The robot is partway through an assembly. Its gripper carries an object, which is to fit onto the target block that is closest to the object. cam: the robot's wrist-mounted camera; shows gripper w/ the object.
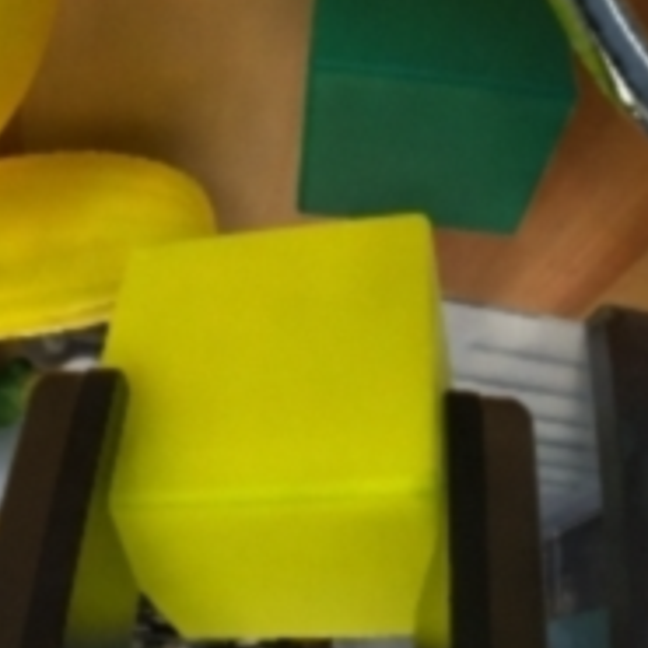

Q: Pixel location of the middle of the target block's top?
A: [425, 161]
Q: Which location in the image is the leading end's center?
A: [304, 324]
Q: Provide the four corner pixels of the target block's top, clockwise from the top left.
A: [305, 62], [584, 96], [516, 240], [294, 218]
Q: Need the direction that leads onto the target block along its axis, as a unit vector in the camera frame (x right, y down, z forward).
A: [0.06, -0.91, 0.40]
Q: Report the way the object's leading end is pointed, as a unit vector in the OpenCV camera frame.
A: [0.06, -0.79, 0.61]
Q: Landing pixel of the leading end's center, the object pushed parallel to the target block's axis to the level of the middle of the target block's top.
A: [318, 158]
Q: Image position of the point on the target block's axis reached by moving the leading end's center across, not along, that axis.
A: [424, 328]
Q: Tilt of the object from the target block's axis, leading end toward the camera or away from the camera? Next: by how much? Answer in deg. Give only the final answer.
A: Away, 14°
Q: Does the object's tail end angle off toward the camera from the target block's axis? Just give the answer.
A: Yes
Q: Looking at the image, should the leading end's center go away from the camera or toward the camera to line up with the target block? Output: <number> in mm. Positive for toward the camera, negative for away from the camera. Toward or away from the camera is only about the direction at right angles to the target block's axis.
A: 0
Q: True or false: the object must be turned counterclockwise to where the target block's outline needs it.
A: False
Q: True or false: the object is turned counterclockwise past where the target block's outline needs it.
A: True
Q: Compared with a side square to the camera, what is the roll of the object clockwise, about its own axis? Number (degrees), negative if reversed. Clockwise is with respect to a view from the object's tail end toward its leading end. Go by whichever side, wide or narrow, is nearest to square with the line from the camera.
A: -15
